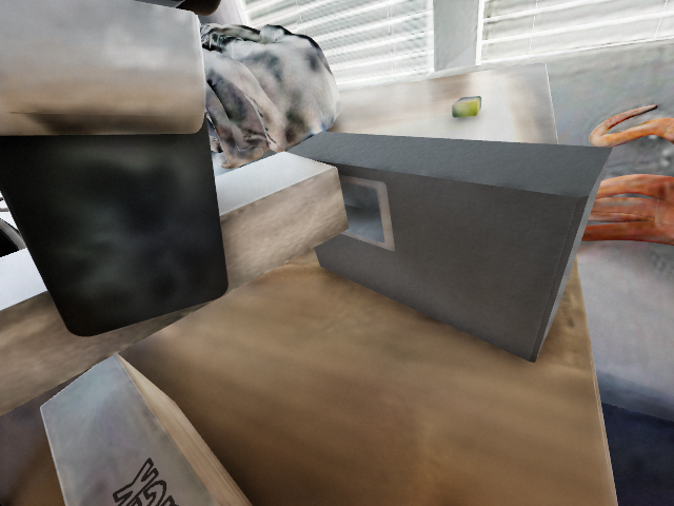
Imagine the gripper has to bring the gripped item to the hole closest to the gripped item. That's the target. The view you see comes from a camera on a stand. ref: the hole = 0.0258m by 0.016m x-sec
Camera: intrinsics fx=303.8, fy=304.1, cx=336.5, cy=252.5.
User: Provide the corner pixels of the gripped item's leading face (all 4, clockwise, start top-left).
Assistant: [284, 150], [338, 166], [350, 229], [299, 201]

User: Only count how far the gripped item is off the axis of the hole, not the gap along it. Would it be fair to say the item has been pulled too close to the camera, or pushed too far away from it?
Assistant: pulled

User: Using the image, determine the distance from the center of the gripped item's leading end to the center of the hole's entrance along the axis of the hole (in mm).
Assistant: 5

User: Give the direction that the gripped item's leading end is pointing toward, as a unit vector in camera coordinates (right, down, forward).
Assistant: [0.80, -0.45, 0.38]

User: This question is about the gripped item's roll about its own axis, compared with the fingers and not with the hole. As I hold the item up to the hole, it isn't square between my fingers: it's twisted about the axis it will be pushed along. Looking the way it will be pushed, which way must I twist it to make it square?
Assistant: Clockwise

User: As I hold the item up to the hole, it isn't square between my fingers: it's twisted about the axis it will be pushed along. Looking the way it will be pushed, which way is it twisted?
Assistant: Counterclockwise

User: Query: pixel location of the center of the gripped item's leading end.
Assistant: [315, 187]

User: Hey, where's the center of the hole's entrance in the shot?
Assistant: [341, 207]

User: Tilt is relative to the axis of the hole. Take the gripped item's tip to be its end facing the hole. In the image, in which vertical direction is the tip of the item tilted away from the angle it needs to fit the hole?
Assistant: Down

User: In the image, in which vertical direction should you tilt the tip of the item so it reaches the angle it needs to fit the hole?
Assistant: Up

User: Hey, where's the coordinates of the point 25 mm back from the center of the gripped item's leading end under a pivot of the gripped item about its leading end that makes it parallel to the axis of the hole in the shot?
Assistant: [231, 245]

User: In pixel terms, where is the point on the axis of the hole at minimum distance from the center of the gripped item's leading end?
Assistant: [328, 217]

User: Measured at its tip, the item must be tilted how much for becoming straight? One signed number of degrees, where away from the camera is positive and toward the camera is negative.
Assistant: +8°

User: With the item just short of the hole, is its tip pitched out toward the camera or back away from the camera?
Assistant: Out toward the camera

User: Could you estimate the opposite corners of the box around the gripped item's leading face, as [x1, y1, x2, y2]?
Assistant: [284, 150, 350, 229]

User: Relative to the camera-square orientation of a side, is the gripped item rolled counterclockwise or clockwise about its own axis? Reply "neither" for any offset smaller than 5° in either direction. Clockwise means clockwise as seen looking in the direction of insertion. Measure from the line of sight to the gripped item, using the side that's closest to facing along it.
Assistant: clockwise

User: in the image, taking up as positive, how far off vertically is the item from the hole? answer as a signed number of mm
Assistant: +8 mm

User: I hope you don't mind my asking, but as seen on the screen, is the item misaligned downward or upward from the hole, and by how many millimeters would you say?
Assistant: Upward, 8 mm
